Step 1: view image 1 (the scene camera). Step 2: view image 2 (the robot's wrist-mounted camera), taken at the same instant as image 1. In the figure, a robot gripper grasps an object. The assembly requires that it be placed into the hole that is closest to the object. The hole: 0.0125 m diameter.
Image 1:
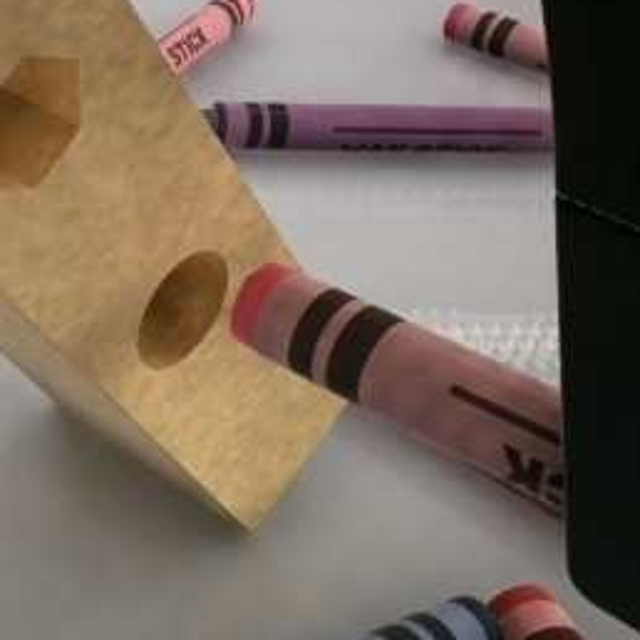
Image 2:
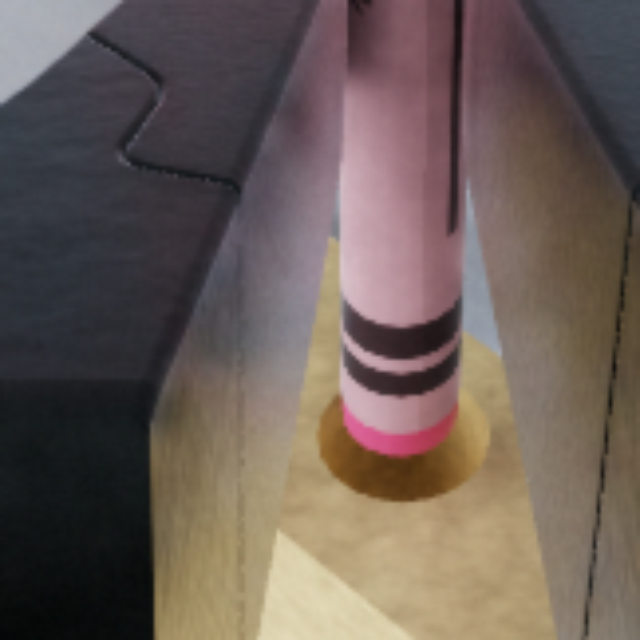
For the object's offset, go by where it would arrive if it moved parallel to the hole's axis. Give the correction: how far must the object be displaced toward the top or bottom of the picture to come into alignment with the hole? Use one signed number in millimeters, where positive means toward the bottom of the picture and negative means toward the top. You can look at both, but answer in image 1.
+4.0 mm
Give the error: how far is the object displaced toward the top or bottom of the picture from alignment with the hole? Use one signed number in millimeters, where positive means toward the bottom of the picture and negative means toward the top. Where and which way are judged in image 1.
-4.0 mm
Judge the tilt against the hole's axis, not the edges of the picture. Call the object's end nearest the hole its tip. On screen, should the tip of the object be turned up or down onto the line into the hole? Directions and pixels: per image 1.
up
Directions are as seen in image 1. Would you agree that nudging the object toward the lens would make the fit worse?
Yes
